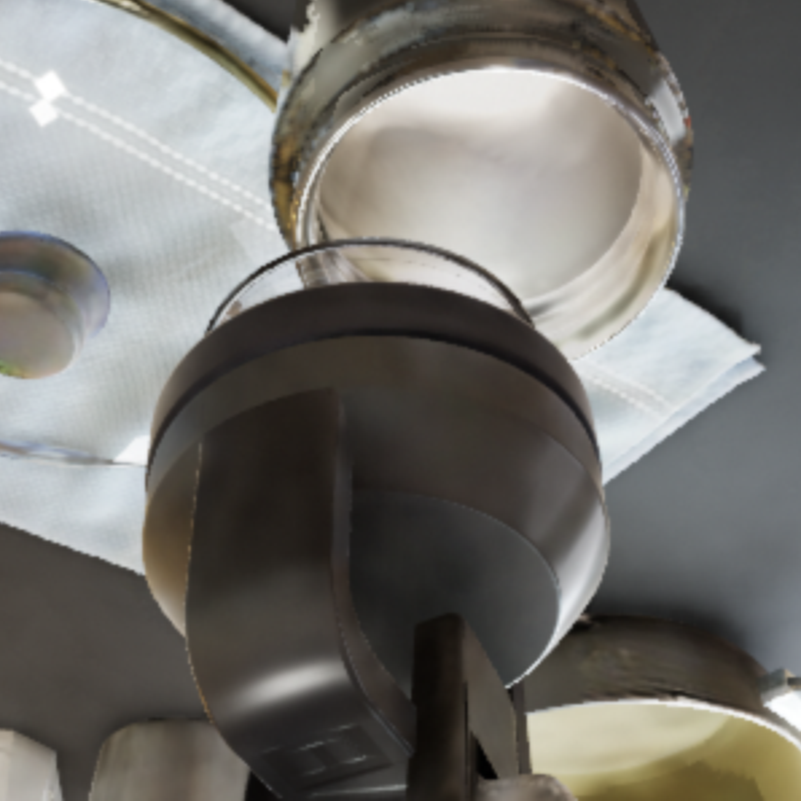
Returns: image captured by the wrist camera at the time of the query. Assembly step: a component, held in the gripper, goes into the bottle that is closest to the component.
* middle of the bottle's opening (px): (486, 241)
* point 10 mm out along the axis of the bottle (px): (491, 274)
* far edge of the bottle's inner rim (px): (486, 375)
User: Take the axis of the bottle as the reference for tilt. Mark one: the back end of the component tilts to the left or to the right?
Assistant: right
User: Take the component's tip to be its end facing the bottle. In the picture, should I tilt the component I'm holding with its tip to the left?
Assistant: No
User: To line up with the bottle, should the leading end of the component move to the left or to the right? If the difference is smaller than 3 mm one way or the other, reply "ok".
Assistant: right
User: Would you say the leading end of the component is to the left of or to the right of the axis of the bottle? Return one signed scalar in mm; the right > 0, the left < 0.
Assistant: -23.6
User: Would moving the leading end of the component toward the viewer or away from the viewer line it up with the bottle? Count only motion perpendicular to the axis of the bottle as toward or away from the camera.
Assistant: toward
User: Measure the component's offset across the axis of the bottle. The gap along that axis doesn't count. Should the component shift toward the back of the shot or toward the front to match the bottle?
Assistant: Toward the front
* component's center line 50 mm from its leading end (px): (377, 588)
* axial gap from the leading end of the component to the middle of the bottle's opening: 8.0 mm
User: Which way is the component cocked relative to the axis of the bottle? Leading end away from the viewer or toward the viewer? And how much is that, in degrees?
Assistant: away, 3°
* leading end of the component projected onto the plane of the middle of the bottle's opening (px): (371, 347)
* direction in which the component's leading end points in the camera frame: [-0.04, -0.57, 0.82]
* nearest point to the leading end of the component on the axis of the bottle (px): (490, 267)
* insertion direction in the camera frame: [-0.01, -0.62, 0.79]
